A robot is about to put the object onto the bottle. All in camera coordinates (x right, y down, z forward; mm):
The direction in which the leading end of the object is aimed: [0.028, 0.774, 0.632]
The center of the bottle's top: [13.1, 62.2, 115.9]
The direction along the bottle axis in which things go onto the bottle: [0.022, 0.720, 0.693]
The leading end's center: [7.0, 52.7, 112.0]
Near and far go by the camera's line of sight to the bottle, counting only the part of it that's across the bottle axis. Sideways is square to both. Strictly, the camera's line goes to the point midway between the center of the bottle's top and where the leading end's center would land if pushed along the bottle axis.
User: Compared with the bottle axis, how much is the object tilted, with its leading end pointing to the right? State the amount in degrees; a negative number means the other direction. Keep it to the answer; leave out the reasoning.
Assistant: 1
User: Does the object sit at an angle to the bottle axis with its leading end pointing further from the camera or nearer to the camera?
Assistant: nearer
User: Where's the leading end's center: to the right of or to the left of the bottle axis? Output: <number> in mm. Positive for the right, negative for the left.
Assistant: -6.4
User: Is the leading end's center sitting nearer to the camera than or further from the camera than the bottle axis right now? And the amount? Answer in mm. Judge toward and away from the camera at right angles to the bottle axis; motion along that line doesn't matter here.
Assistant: 2.7 mm further
